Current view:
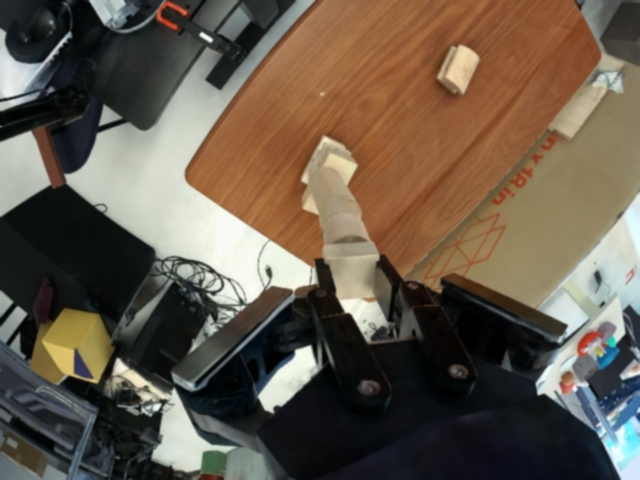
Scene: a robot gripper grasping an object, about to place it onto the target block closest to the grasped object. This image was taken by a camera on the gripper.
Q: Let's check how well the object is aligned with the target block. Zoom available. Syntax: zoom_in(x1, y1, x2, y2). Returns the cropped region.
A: zoom_in(310, 200, 410, 300)
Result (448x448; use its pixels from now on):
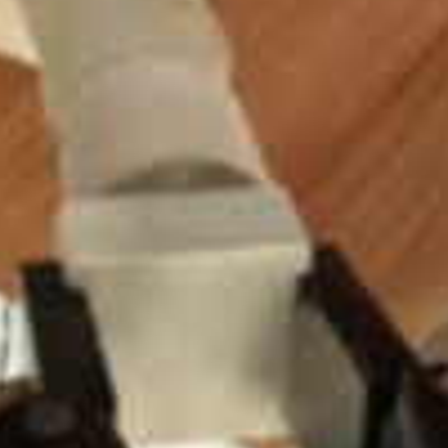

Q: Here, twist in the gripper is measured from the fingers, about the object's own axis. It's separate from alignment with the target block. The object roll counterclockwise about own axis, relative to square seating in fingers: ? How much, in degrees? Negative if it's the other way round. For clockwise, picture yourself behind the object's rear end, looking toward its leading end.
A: 1

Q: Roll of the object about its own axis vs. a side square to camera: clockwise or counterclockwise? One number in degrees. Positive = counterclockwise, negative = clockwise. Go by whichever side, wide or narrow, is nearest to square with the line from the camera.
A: -14

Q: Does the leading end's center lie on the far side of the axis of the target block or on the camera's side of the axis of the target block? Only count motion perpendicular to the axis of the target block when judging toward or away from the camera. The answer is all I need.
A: Far side

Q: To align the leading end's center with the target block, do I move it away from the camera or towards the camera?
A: Towards

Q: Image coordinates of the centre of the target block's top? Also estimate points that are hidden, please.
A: (181, 253)

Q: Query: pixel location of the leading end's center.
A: (167, 287)

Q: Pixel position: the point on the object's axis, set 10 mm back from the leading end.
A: (180, 333)

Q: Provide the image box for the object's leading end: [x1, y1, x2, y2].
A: [53, 182, 284, 384]

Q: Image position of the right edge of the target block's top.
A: (287, 225)

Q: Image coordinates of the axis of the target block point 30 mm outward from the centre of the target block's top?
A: (220, 396)

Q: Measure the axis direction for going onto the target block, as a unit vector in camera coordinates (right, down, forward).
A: [-0.07, -0.49, 0.87]

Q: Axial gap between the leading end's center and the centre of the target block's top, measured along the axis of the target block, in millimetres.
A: 3.4 mm

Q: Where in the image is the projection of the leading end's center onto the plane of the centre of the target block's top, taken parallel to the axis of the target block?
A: (164, 273)
